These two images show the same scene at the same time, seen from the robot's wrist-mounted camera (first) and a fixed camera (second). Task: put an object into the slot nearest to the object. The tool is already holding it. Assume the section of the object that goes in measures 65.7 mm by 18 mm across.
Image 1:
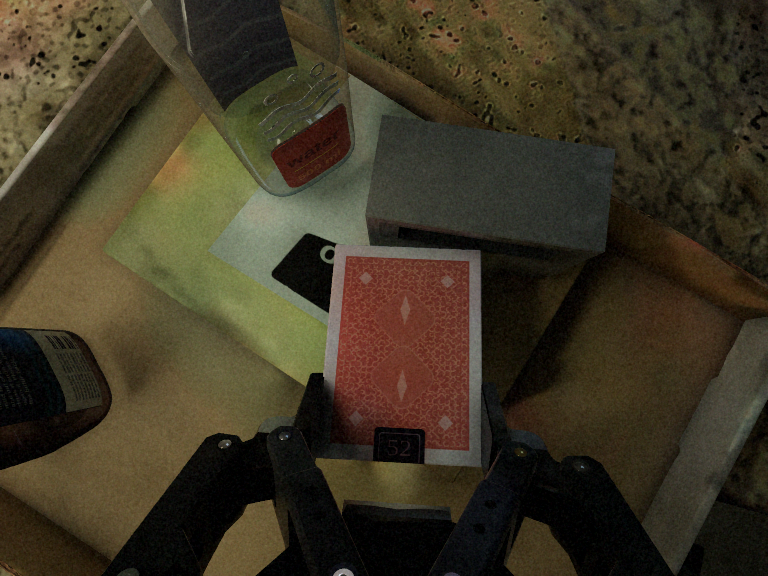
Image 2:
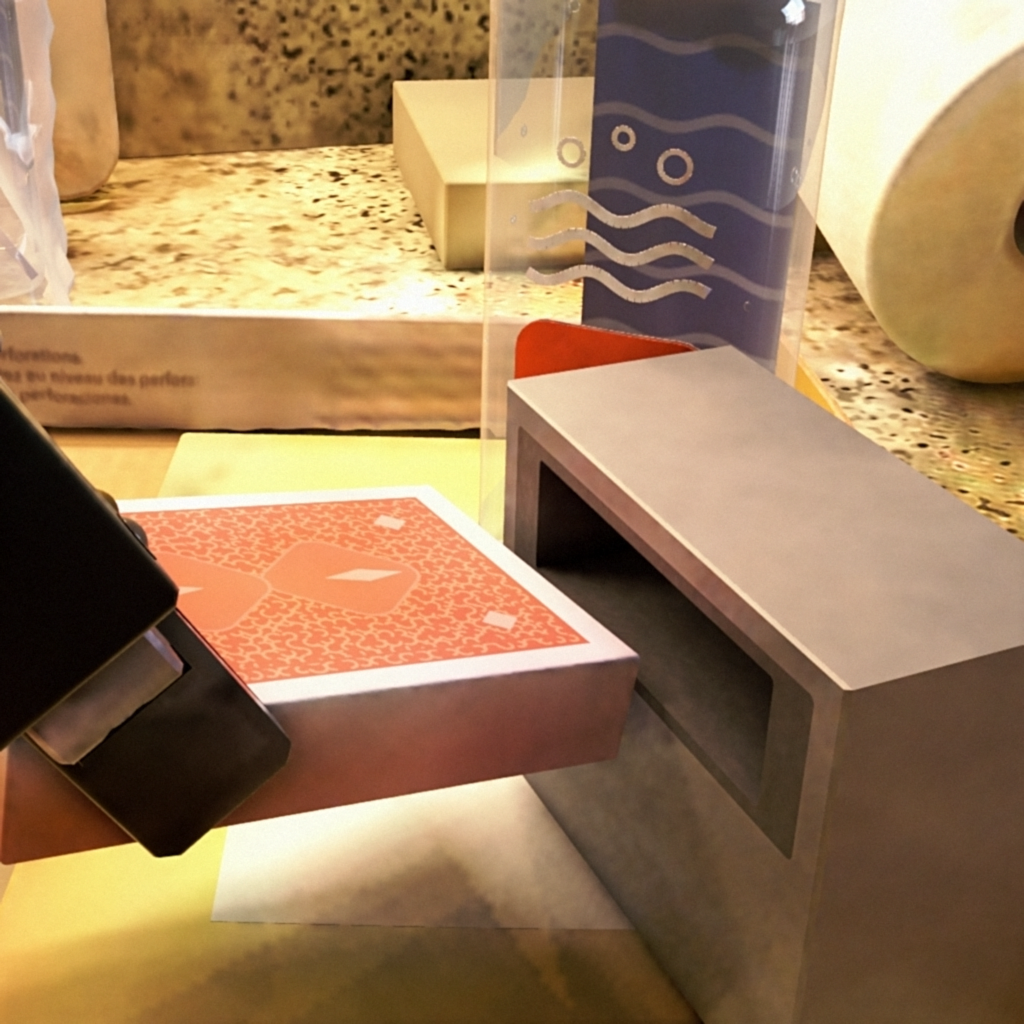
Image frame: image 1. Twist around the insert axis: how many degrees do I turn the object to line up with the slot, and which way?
2°, clockwise
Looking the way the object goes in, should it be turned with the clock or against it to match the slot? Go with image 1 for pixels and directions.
With it
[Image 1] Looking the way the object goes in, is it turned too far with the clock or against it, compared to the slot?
Against it
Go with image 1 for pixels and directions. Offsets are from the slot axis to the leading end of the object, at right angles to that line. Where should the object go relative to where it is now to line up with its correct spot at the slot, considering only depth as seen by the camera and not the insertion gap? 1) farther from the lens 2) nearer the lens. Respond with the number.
2
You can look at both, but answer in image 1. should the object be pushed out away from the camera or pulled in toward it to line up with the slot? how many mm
pulled in toward the camera, 11.7 mm
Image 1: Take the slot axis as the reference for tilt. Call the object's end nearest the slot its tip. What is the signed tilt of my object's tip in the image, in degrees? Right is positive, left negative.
-7°
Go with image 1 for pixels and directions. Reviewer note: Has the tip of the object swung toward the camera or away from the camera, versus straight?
The tip has swung 10° away from the camera.
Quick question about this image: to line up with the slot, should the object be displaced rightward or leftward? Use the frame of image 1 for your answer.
It should be displaced rightward.
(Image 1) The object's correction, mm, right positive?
29.7 mm
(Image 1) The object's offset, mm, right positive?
-29.7 mm
